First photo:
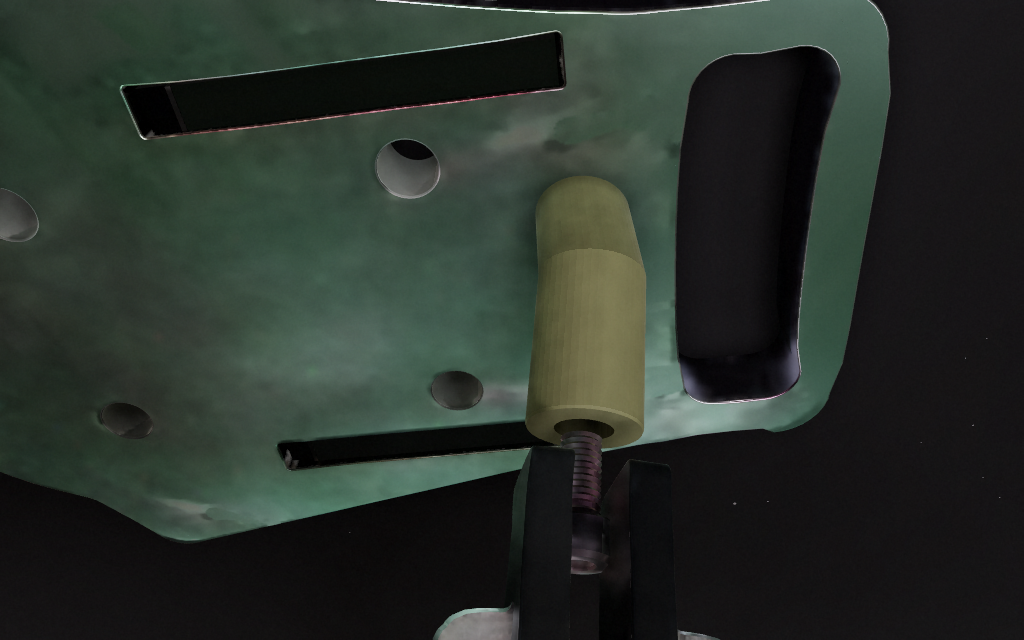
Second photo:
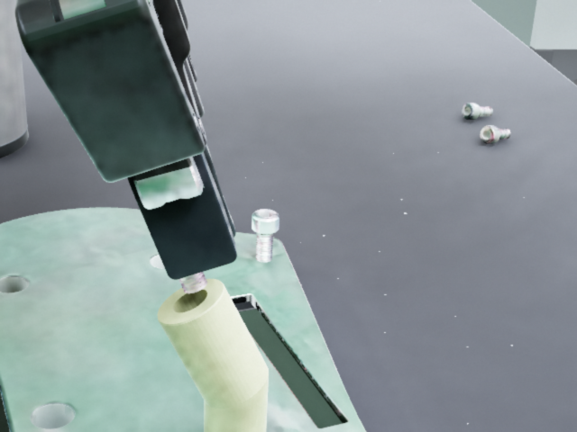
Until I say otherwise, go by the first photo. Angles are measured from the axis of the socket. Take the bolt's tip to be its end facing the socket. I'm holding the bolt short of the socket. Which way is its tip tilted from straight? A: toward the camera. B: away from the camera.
B
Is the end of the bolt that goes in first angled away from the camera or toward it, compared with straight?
away
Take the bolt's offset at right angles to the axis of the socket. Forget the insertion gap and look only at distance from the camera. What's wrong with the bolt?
Too close to the camera.
